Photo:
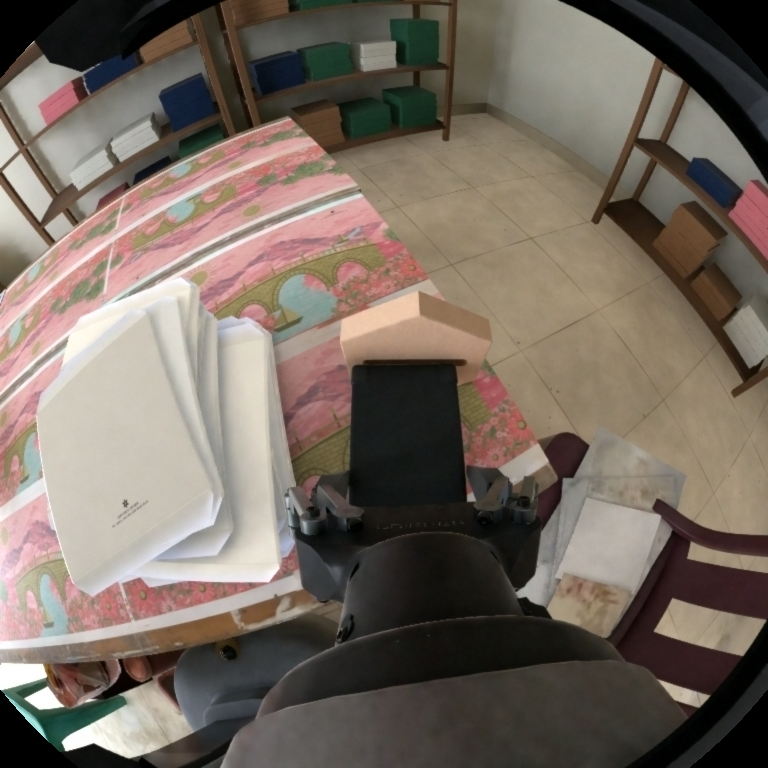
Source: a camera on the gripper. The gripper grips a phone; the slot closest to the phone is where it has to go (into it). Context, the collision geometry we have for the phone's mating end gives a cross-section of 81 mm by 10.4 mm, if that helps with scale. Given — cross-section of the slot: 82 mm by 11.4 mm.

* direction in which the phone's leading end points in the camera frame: [-0.01, -0.89, 0.45]
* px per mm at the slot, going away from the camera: 0.6
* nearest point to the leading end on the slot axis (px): (415, 364)
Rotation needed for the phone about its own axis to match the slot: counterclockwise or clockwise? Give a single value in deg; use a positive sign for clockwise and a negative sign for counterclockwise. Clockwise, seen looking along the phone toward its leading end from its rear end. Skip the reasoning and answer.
0
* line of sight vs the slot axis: 62°
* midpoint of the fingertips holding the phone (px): (407, 470)
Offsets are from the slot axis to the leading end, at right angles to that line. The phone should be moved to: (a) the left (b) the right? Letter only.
b
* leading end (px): (403, 364)
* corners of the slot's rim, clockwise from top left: (361, 359), (468, 359), (466, 366), (363, 366)
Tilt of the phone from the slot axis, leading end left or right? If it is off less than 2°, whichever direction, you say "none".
none
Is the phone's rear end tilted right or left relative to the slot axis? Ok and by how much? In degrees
right, 1°
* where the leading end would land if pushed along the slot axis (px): (403, 362)
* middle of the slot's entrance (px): (415, 362)
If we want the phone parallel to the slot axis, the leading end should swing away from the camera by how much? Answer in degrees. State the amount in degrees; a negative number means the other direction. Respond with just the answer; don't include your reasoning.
-2
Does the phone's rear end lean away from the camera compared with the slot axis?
no
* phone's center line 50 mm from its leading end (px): (406, 426)
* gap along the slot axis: 1.7 mm
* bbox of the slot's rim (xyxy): [361, 359, 468, 366]
